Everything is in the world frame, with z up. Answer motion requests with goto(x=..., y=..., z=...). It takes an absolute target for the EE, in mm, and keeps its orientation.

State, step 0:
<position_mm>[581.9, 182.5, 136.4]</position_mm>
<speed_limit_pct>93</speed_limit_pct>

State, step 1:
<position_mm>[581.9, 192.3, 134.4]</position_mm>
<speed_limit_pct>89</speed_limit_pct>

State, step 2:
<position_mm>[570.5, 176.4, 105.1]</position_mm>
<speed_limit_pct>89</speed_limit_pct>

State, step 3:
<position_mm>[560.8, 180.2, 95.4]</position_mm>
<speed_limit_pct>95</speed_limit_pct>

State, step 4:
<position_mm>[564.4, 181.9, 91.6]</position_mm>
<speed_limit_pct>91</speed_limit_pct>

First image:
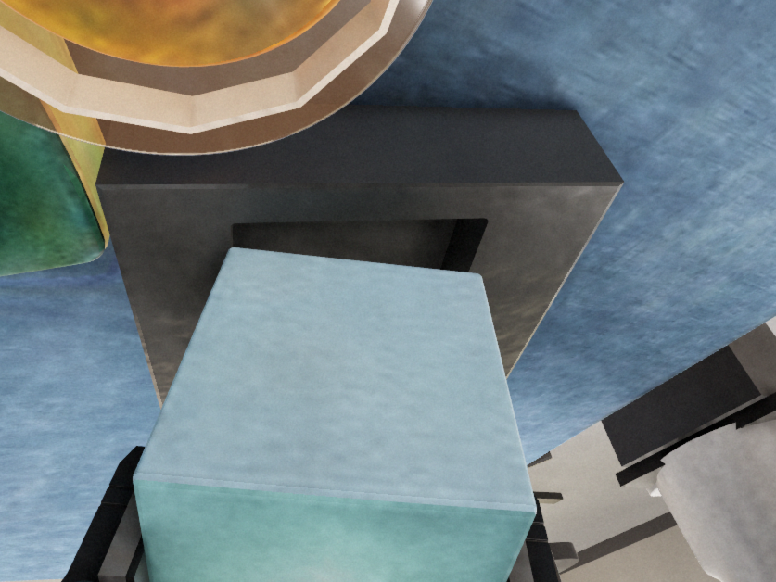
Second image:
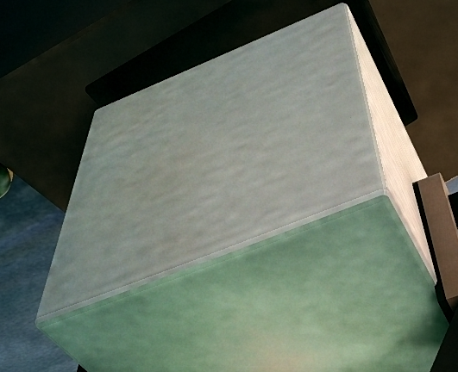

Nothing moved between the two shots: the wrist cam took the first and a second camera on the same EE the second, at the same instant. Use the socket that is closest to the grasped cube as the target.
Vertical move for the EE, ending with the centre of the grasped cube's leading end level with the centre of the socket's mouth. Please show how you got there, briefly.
Now at [564.4, 181.9, 91.6]
Move by [0.0, 0.0, -20.0]
x: 564.4 + 0.0 = 564.4
y: 181.9 + 0.0 = 181.9
z: 91.6 - 20.0 = 71.6
Final answer: goto(x=564.4, y=181.9, z=71.6)
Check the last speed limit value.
91%
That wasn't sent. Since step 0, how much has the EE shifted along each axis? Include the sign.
[-17.5, -0.6, -44.8]
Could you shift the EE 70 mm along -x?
goto(x=494.4, y=181.9, z=91.6)
